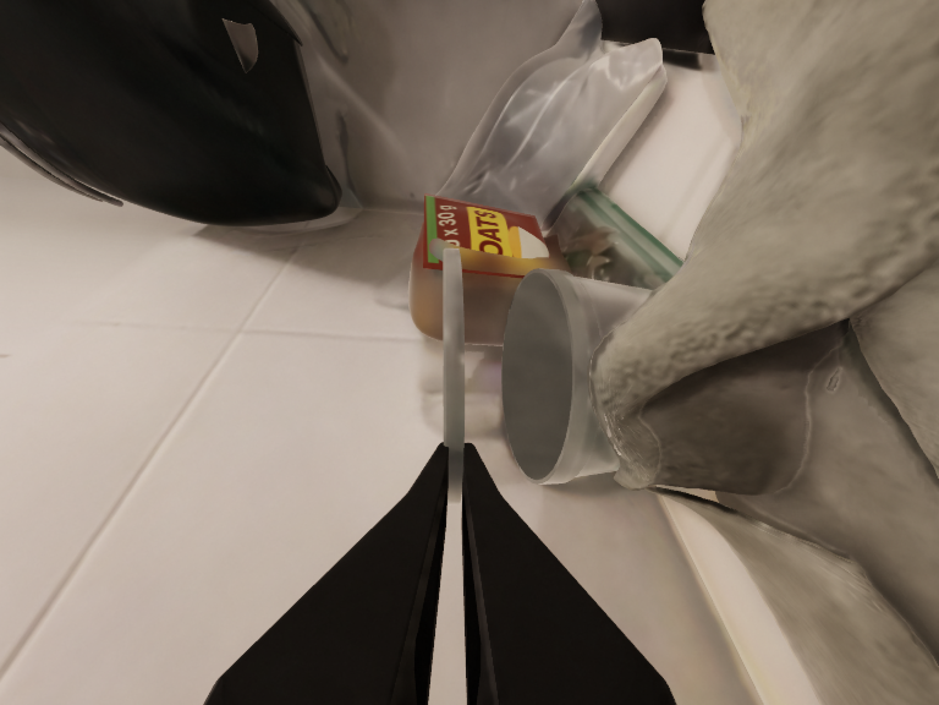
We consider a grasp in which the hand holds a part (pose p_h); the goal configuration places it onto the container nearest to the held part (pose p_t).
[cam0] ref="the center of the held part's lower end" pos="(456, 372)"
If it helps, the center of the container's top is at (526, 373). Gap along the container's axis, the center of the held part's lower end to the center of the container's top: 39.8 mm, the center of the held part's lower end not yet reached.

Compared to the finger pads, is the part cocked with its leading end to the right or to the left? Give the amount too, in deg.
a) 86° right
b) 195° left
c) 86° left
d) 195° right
a

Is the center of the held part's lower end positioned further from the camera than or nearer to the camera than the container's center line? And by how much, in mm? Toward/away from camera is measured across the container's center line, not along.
Nearer, 10.6 mm

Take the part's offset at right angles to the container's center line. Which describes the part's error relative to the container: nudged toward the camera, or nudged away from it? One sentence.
It's nudged toward the camera.

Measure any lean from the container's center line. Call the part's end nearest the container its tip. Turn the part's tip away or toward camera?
away

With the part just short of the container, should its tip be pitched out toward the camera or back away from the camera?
Back away from the camera

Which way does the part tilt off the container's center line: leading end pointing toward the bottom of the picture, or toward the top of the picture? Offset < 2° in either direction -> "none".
none

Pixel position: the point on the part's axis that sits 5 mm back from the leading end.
(446, 372)

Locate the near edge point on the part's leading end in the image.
(464, 373)

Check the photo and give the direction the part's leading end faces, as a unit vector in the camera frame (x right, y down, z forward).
[1.00, 0.00, 0.09]

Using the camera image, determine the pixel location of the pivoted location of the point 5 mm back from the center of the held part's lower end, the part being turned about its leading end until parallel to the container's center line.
(446, 372)

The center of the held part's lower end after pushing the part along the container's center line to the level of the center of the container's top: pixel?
(532, 374)
